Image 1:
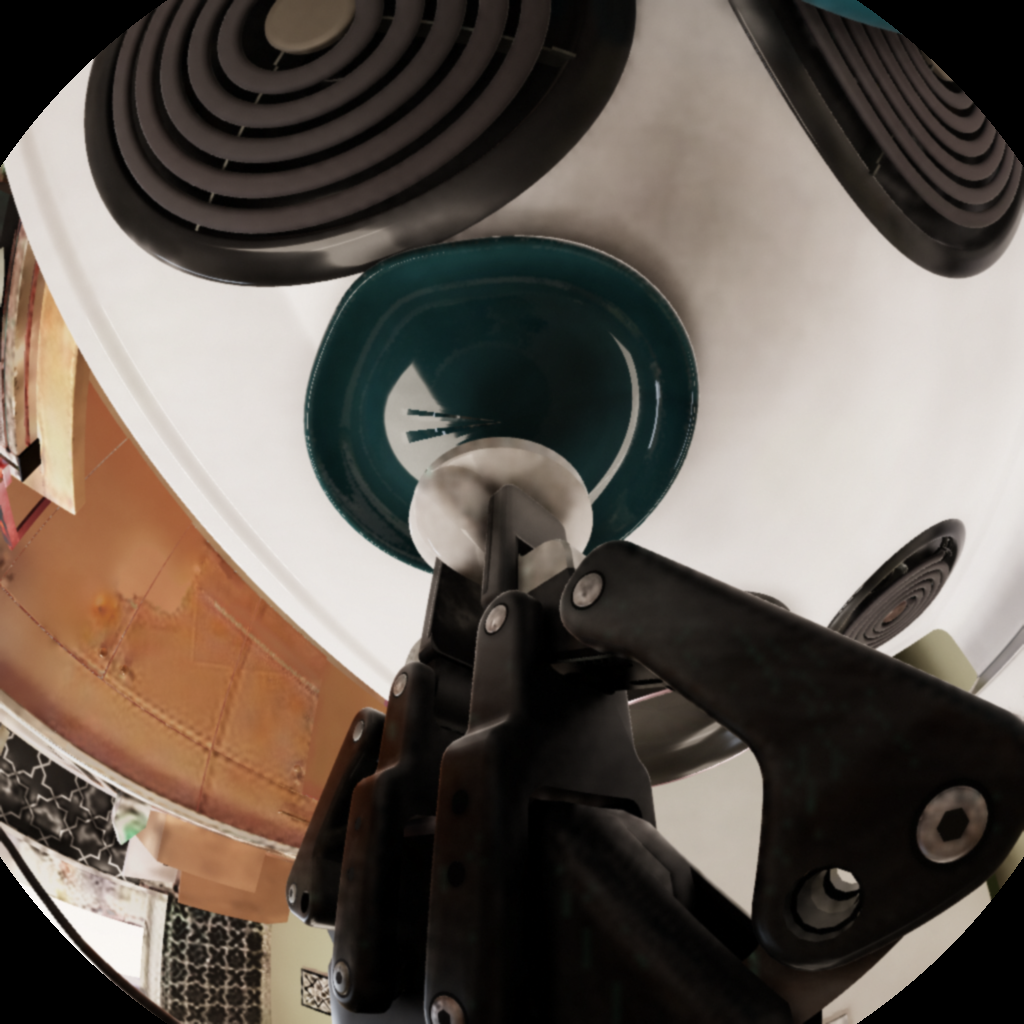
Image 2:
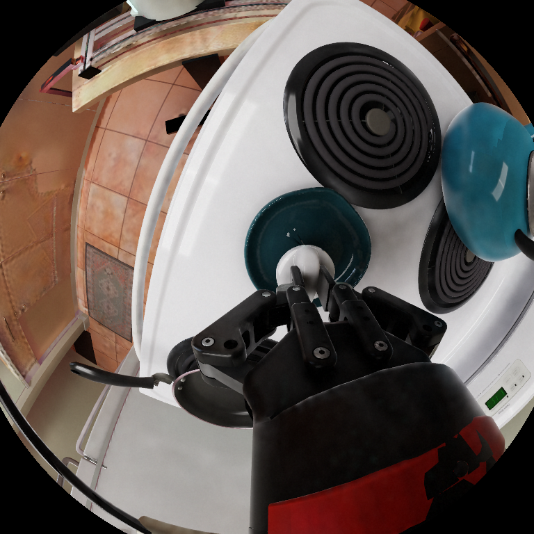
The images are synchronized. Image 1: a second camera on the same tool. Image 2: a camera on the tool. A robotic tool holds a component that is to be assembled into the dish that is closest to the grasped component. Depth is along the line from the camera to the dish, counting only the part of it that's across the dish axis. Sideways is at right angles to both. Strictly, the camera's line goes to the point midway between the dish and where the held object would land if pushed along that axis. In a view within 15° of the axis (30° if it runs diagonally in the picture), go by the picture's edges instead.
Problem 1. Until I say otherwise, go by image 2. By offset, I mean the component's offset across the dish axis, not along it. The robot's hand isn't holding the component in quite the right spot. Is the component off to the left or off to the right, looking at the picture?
It's off to the left.
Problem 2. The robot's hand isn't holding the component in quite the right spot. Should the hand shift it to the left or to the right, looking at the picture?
It should shift it to the right.
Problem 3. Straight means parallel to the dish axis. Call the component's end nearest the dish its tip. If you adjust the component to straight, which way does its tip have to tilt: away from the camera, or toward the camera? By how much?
Toward the camera, 3 degrees
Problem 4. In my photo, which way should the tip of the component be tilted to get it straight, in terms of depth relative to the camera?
Toward the camera
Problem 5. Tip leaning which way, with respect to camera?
Away from the camera.
